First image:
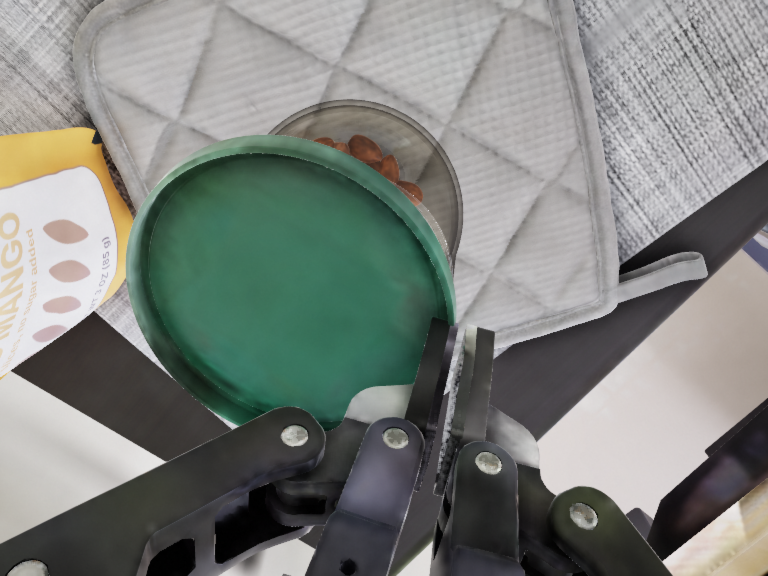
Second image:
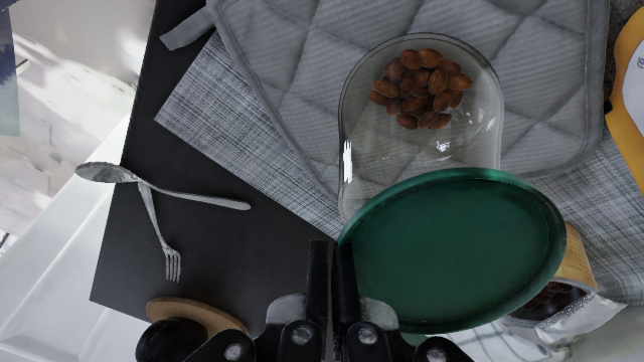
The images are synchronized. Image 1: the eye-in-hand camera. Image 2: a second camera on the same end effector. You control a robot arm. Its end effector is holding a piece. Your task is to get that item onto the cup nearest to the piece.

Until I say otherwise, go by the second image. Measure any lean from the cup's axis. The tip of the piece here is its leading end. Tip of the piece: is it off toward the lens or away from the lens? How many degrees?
Away from the lens, 8.3°
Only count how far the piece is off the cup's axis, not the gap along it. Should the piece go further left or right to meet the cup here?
left
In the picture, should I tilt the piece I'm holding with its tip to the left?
No
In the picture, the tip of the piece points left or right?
left
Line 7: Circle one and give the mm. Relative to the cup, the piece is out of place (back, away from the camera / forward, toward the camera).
Back, away from the camera, 3.6 mm
